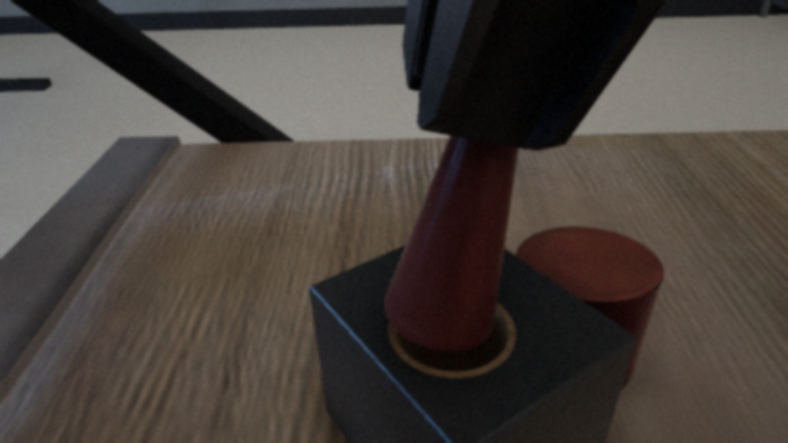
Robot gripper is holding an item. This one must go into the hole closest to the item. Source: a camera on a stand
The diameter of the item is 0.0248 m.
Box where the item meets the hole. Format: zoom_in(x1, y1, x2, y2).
zoom_in(220, 93, 570, 443)
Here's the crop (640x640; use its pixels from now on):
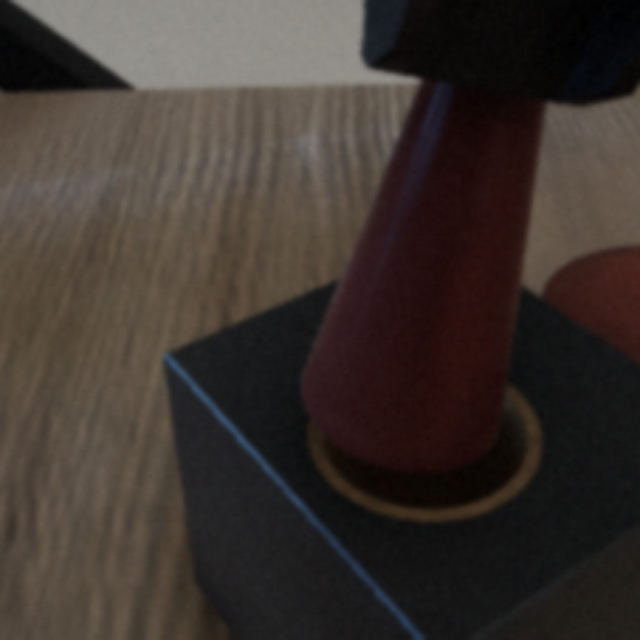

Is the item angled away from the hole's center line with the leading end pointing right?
No

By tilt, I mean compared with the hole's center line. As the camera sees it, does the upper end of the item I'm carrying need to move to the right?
No

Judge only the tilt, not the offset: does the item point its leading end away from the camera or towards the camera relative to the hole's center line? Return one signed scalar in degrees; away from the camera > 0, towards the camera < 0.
-2

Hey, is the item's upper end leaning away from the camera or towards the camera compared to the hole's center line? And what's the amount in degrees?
Away, 2°

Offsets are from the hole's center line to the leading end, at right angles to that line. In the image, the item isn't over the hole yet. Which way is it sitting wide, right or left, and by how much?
Left, 3.0 mm

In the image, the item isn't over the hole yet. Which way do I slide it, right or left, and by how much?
Right, 3.0 mm

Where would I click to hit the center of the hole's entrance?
(423, 430)

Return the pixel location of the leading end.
(400, 400)

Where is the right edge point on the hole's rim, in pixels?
(527, 436)

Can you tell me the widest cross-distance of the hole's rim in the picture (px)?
207 px

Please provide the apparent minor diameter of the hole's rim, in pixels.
145 px

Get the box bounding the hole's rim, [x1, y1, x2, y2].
[321, 363, 527, 509]

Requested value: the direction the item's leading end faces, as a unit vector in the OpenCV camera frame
[-0.16, 0.83, 0.53]

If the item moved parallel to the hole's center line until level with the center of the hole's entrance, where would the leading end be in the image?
(399, 430)

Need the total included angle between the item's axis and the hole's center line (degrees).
11°

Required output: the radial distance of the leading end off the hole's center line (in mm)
3.0 mm
